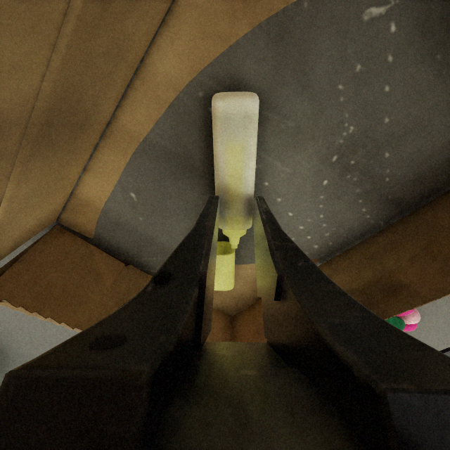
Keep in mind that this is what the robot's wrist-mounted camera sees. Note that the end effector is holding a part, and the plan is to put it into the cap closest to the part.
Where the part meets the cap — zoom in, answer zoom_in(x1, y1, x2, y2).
zoom_in(190, 190, 290, 290)
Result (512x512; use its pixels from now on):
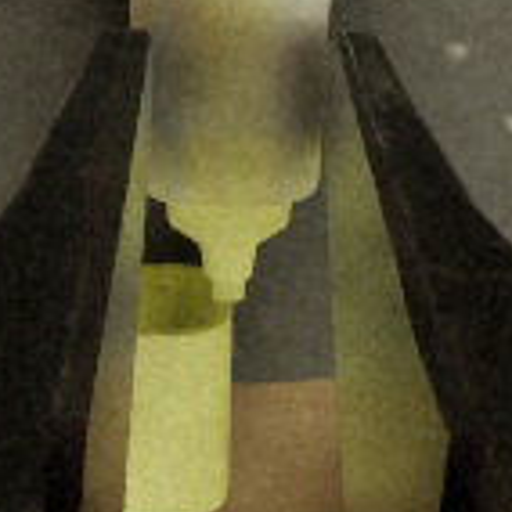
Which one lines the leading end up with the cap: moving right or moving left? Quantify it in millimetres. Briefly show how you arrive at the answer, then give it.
Leading end at [227, 297], cap at [151, 298]
Gap along the axis ≈ 1.8 mm
Pushed straight in, it lands at [227, 307]
Its miss has a component of 76.3 px right
Scale that way ≈ 6.86 px/mm
Offset = 76.3 / 6.86 = 11.1 mm
Answer: 11.1 mm left
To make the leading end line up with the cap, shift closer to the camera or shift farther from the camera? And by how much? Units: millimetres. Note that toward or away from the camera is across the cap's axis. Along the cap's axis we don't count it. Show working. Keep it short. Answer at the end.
Leading end at [227, 297], cap at [151, 298]
Gap along the axis ≈ 1.8 mm
Pushed straight in, it lands at [227, 307]
Its miss has a component of 10.6 px closer to the camera
Scale that way ≈ 4.62 px/mm
Offset = 10.6 / 4.62 = 2.3 mm
Answer: 2.3 mm farther
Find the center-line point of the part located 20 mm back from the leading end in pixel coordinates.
[228, 188]
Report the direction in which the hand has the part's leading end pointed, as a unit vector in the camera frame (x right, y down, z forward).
[0.02, 0.79, 0.61]
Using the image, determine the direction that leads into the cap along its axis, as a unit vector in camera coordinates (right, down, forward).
[0.02, 0.81, 0.59]
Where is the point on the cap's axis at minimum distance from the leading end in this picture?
[150, 288]
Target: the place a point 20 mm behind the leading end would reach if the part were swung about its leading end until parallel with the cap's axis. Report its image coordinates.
[228, 186]
